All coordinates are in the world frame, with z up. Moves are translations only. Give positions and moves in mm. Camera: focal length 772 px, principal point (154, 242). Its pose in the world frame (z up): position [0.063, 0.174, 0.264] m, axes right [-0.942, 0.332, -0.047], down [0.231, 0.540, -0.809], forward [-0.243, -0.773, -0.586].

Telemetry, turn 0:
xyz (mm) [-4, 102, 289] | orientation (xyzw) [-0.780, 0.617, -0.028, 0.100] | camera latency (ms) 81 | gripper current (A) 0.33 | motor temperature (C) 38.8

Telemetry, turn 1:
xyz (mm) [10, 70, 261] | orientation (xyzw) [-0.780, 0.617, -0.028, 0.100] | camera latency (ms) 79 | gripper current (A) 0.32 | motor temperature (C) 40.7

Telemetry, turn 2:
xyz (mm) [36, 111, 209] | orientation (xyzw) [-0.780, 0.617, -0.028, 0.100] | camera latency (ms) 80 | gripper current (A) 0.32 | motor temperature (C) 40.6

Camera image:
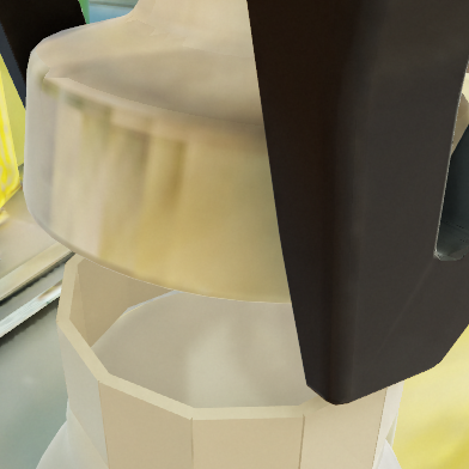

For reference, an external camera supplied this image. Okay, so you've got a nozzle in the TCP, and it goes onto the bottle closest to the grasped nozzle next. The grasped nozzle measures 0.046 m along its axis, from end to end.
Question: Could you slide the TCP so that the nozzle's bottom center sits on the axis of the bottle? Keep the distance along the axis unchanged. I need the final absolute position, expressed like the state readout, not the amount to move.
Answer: [37, 116, 209]
